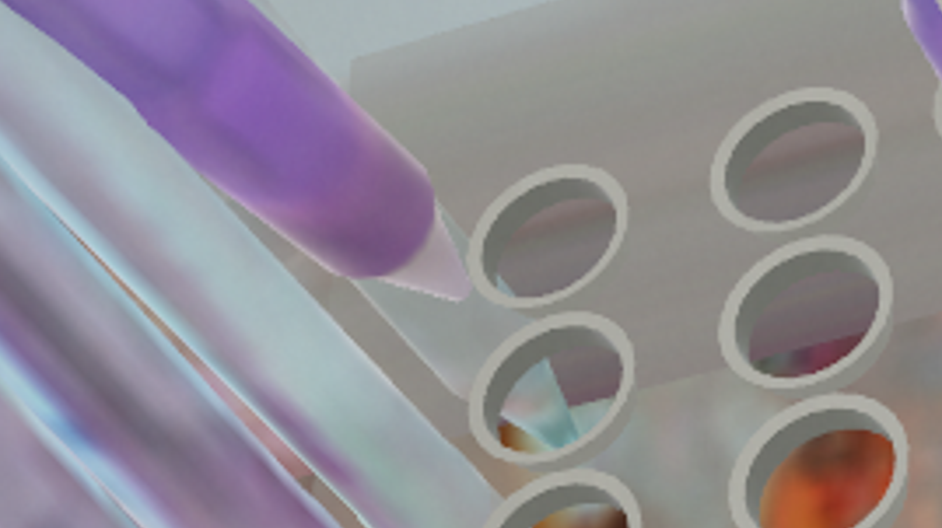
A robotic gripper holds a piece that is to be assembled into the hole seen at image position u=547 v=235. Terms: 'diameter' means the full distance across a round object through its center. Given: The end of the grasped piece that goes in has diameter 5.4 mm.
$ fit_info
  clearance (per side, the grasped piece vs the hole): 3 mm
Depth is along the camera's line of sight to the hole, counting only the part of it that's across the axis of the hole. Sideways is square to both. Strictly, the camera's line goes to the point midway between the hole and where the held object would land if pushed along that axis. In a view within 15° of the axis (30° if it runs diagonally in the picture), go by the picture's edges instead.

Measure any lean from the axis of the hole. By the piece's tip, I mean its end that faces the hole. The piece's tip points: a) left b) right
b
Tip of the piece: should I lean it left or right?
Left.
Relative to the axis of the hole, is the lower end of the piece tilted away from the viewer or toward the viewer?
Away
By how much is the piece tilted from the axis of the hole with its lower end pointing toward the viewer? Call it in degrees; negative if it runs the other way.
-12
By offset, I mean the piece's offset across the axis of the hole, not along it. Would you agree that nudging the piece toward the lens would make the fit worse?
Yes
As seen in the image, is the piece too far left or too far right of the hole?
Too far left
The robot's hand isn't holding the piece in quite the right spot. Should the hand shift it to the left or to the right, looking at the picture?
It should shift it to the right.
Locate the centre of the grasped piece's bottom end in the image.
(465, 294)
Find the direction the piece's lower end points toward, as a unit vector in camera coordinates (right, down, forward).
[0.38, 0.35, 0.86]
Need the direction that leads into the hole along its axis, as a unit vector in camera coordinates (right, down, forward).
[0.39, 0.56, 0.73]
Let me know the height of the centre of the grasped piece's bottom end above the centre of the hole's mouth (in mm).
3.7
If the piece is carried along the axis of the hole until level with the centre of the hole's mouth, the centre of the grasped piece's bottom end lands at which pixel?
(486, 321)
